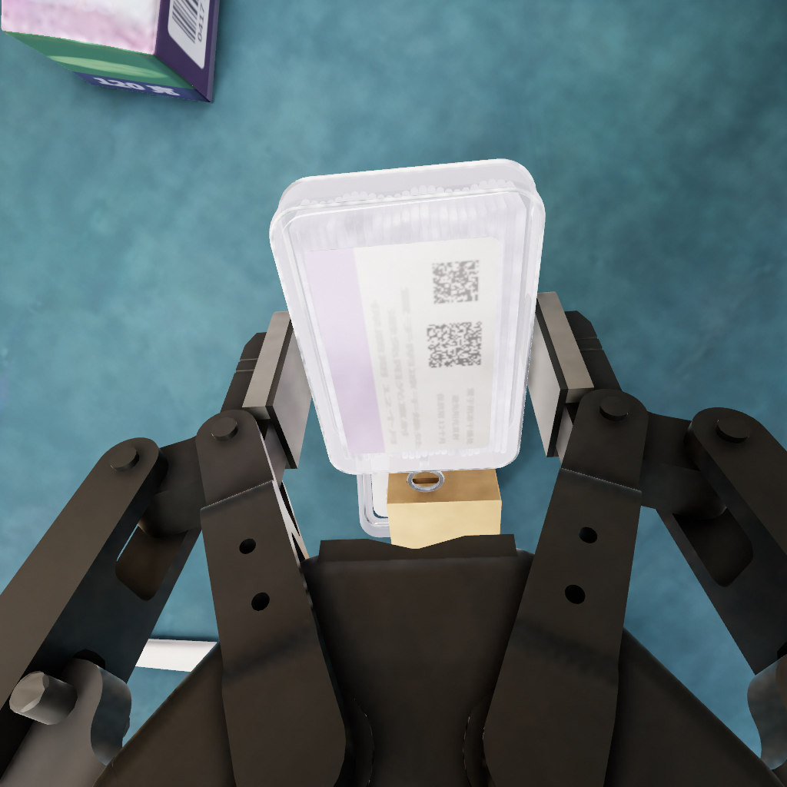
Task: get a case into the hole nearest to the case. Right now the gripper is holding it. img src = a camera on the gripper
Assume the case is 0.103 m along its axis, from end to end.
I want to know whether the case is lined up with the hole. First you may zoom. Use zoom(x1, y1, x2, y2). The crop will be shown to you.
zoom(370, 390, 520, 540)
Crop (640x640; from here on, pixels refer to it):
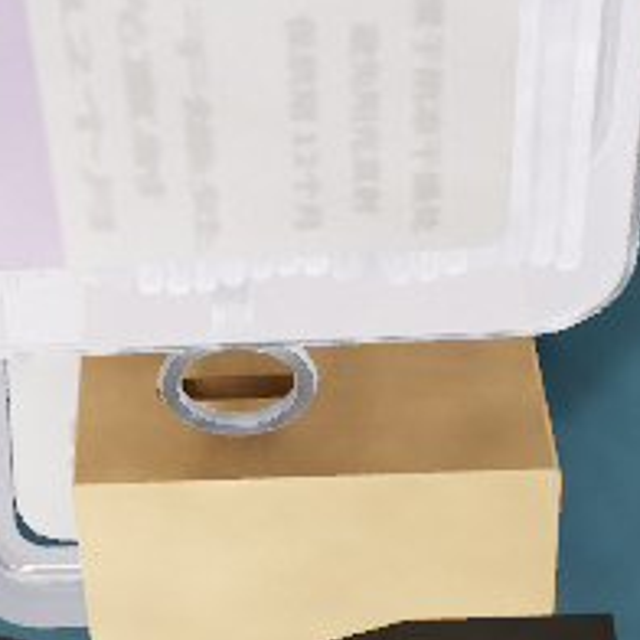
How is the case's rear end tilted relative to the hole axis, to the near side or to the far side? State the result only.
Near side
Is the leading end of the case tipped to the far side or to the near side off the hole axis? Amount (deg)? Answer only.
6° to the far side
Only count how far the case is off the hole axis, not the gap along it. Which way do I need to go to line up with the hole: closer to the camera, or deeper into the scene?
Deeper into the scene.
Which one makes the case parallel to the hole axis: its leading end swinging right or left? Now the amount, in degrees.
1° left
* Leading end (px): [241, 430]
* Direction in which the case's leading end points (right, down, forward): [0.10, 0.75, 0.65]
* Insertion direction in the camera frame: [0.09, 0.82, 0.56]
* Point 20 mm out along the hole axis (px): [223, 203]
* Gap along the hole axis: 1.2 mm
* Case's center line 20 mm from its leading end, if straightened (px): [229, 243]
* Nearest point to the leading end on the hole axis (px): [235, 377]
